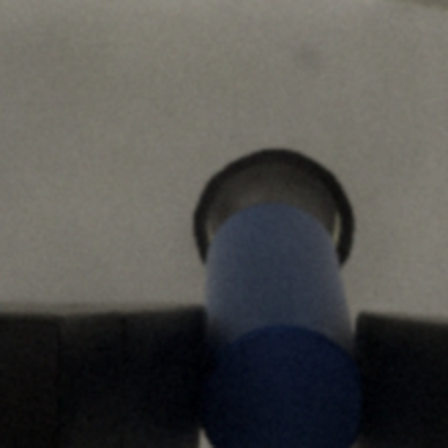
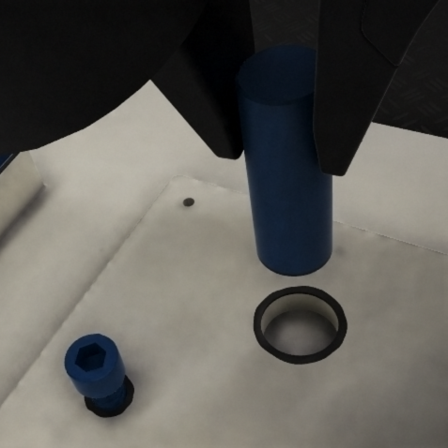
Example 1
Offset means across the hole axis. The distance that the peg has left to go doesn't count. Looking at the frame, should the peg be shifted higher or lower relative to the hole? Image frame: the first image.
Lower

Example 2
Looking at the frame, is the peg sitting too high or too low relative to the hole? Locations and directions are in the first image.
Too high

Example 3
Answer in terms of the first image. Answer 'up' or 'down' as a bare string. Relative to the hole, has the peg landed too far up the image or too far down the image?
up
